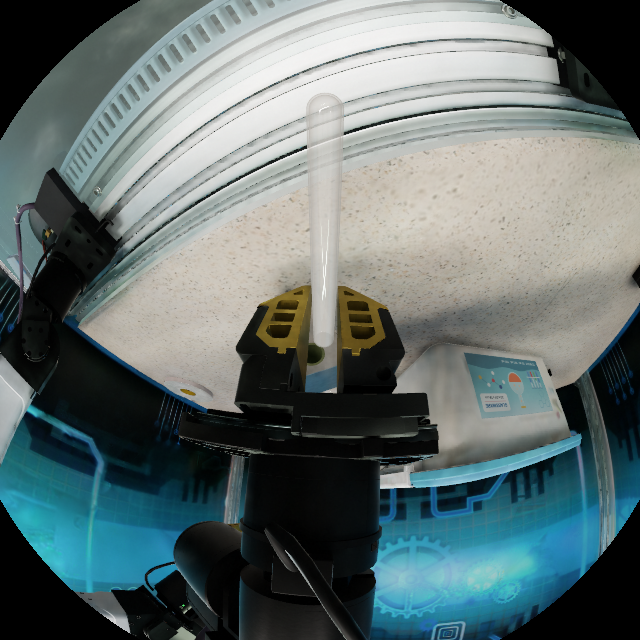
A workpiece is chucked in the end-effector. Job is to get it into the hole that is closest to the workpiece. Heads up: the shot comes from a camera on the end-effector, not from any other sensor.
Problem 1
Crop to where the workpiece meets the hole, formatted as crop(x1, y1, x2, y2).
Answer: crop(260, 280, 370, 390)
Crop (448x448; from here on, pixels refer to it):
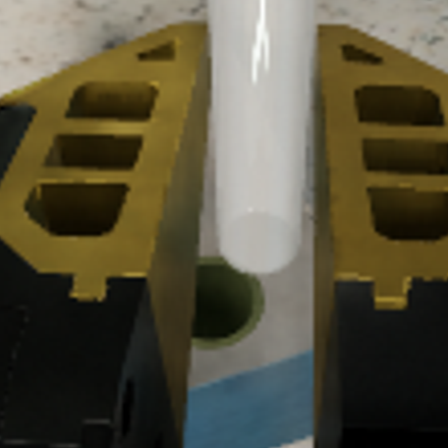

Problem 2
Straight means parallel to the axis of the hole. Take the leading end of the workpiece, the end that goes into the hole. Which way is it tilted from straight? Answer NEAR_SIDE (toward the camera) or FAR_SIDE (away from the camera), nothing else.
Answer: NEAR_SIDE

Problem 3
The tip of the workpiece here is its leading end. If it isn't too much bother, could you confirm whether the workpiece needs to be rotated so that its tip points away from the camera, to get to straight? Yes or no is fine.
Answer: Yes
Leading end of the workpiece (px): [259, 241]
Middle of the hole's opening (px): [210, 301]
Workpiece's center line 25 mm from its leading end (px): [260, 149]
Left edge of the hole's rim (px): [165, 302]
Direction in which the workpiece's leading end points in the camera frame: [0.00, 0.65, 0.76]
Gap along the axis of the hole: 21.6 mm
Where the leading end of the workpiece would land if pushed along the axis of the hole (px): [258, 301]
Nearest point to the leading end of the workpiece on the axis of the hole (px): [206, 241]
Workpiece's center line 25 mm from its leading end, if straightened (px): [260, 155]
